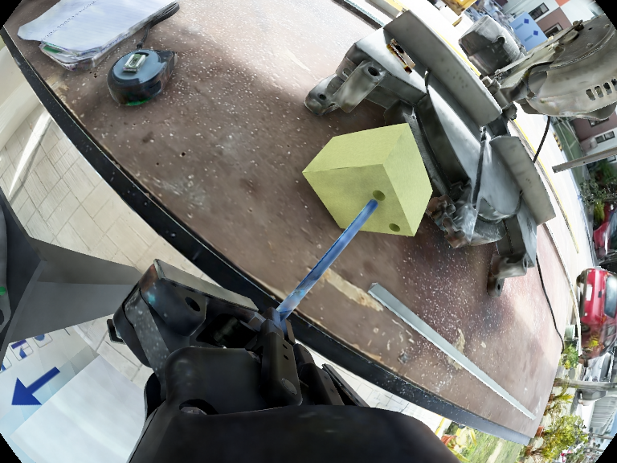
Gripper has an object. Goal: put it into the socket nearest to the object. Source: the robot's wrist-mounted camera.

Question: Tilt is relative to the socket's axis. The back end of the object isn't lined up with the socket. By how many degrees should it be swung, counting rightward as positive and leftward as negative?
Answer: +7.0°
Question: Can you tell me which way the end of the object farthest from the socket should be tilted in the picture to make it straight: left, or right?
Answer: Right
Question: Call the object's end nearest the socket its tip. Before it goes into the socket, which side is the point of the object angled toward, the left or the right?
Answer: It's angled toward the right.
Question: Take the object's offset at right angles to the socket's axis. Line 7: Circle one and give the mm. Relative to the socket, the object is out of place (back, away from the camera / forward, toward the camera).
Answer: Back, away from the camera, 6.2 mm
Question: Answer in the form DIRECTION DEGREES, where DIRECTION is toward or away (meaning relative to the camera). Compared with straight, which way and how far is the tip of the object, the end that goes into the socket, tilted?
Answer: toward 2.4
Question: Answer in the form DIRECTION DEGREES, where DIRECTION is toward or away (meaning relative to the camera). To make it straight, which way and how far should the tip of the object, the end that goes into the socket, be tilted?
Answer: away 2.4
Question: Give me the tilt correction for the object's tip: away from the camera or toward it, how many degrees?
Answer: Away from the camera, 2.4°
